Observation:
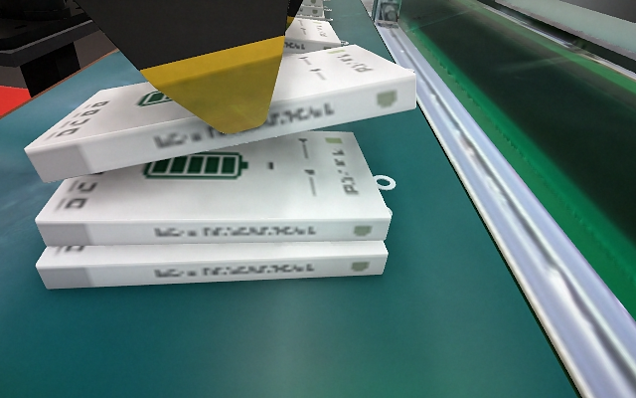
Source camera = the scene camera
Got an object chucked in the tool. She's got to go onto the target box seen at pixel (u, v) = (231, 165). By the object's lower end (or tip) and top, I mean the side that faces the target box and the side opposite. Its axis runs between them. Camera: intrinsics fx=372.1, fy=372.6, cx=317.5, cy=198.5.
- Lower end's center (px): [238, 113]
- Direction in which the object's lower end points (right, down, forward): [0.14, 0.85, 0.51]
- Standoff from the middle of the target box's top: 23.2 mm
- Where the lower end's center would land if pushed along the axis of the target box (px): [239, 158]

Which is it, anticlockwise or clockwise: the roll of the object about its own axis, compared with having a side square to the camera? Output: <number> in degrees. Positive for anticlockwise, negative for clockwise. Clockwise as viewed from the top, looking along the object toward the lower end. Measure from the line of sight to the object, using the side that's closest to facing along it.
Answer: -4

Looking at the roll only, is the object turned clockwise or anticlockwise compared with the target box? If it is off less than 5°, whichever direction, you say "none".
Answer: none

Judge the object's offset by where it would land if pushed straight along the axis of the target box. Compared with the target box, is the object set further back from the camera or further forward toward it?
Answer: Further back

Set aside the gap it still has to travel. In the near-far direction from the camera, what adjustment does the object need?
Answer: Move it nearer the camera.

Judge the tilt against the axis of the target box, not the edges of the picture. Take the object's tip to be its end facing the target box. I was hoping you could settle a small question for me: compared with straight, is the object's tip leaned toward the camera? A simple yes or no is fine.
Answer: Yes

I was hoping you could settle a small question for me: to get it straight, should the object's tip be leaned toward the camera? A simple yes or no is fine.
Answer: No
